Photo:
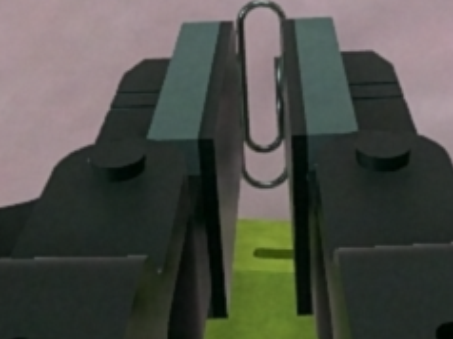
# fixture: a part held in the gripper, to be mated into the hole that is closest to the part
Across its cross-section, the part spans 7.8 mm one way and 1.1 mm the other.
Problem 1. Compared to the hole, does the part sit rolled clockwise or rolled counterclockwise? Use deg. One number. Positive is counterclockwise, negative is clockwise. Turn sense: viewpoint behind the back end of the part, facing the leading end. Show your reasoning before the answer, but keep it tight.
Across its leading end, its midline runs from [246, 189] to [286, 187]
Matched to the hole, that would run from [246, 188] to [286, 189]
So it's rolled about 9° counterclockwise
Answer: 9
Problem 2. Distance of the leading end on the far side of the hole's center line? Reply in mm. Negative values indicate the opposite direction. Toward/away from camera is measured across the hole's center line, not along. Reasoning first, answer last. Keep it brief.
Leading end at [266, 188], hole at [282, 254]
Gap along the axis ≈ 16.0 mm
Pushed straight in, it lands at [270, 279]
Its miss has a component of 24.5 px toward the camera
Scale that way ≈ 3.64 px/mm
Offset = 24.5 / 3.64 = 6.7 mm
Answer: -6.7
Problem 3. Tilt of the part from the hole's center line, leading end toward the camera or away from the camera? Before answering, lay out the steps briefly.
Leading end at [266, 188]
20 mm back along its center line: [260, 59]
If it were straight, that would be at [260, 61]
The difference has a component of 2.6 px away from the camera
At about 2.66 px/mm, that's 2.6 / 2.66 = 1.0 mm
Its back end leans asin(1.0 / 20) = 3° that way, so its leading end points toward the camera
Answer: Toward
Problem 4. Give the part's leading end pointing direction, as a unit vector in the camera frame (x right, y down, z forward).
[0.03, 0.92, 0.39]
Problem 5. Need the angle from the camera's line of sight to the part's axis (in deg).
63°
